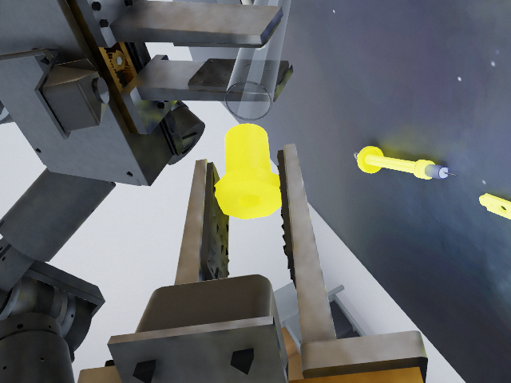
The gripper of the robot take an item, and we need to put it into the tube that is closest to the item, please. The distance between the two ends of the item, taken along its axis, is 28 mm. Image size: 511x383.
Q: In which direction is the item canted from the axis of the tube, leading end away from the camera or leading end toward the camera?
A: Toward

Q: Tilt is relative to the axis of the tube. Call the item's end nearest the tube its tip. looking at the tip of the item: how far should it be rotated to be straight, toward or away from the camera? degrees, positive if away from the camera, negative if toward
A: +7°

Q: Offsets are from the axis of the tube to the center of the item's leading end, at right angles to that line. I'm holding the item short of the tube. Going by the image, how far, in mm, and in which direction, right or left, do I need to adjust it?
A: 2.4 mm, left

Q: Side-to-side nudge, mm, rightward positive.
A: -2.4 mm

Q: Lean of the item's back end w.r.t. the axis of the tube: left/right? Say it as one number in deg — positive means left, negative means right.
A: -13

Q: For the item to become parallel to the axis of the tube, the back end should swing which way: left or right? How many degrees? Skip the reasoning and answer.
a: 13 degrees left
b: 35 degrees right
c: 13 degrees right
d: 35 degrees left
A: a

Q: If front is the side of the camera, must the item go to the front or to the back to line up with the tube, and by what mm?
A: To the front, 2.8 mm.

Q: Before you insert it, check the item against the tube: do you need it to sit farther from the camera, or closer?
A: Closer

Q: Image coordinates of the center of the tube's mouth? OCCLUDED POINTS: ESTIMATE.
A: (248, 101)

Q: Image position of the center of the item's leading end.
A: (246, 137)

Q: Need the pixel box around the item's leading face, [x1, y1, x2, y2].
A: [224, 122, 267, 151]

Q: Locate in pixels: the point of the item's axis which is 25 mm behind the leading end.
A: (249, 192)

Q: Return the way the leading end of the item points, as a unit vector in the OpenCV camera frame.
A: [-0.06, -0.82, 0.57]

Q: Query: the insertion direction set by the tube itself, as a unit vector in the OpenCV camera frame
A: [0.13, -0.71, 0.69]

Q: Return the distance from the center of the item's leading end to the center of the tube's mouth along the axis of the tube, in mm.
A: 17.8 mm

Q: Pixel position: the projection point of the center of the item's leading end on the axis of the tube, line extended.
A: (241, 130)

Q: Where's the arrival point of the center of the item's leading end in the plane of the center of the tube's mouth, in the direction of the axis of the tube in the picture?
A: (252, 109)
